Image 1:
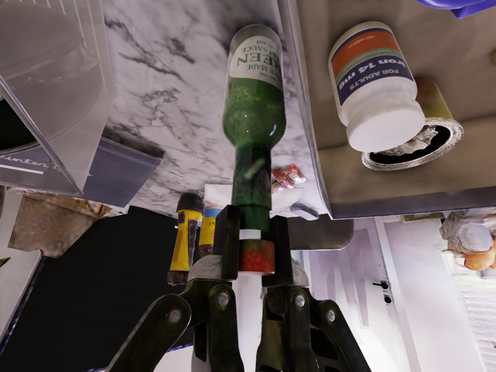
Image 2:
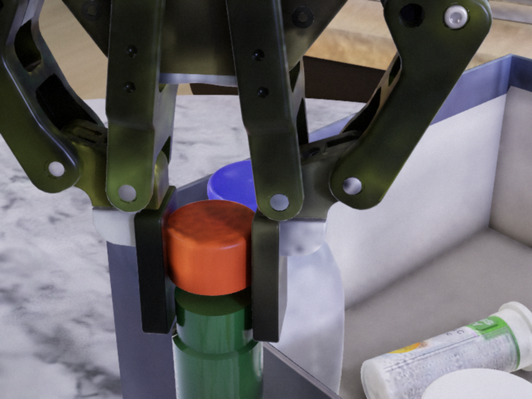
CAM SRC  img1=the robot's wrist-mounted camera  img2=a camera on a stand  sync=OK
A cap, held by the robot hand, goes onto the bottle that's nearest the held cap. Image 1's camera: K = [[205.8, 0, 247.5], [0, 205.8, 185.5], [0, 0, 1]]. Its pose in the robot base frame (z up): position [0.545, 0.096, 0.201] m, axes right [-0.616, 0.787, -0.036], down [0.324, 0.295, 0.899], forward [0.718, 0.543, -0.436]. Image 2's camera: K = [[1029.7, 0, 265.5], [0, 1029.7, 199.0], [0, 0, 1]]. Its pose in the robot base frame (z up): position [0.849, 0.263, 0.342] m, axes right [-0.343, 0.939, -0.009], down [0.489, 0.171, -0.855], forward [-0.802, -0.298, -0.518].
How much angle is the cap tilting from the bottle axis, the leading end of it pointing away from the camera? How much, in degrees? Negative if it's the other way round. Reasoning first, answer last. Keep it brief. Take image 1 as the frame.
If it were straight, the cap would be seen about 80° from end-on
It's seen about 78° from end-on
Its rear end leans 80 - 78 = 2° nearer to the camera, so its leading end points further from the camera
So: 2
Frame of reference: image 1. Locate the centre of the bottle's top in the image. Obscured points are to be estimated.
(250, 234)
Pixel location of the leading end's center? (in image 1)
(250, 244)
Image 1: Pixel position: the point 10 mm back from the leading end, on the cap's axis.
(250, 263)
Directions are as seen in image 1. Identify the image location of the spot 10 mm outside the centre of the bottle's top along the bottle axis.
(249, 252)
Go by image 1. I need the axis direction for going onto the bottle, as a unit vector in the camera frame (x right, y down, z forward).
[0.04, -0.90, 0.44]
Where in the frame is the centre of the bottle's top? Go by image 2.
(215, 290)
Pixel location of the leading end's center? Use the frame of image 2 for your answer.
(214, 269)
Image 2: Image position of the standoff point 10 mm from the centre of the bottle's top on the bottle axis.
(214, 260)
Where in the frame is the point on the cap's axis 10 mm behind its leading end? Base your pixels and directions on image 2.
(213, 238)
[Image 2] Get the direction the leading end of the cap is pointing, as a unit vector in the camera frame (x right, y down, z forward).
[0.01, 0.87, 0.48]
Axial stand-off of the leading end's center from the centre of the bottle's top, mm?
6.0 mm
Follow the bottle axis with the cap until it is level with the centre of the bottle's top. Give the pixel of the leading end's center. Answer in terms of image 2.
(215, 287)
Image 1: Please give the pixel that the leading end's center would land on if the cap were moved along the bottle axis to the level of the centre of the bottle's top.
(251, 233)
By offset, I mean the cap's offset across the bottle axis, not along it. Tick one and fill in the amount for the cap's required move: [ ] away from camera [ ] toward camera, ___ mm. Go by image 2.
Toward camera, 1.7 mm
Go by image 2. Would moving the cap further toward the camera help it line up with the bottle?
Yes
